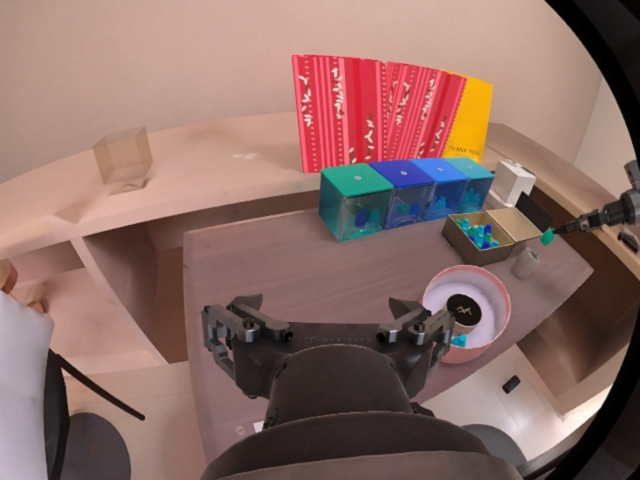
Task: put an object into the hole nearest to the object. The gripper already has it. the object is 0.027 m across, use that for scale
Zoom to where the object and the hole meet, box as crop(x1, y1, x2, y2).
crop(490, 200, 590, 300)
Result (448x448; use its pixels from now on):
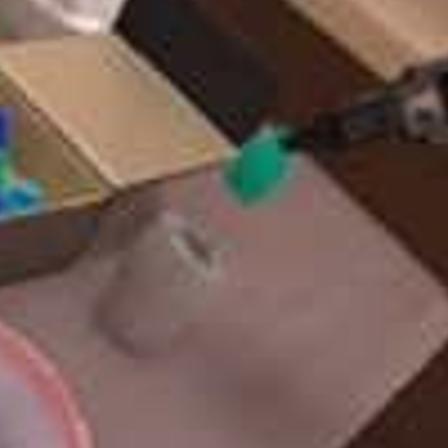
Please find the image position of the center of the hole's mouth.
(195, 245)
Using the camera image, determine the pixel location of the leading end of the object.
(236, 189)
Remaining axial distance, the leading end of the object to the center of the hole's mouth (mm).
36.8 mm
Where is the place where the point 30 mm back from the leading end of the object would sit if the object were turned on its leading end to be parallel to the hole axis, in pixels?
(274, 148)
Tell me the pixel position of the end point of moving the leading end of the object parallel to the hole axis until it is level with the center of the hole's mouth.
(190, 238)
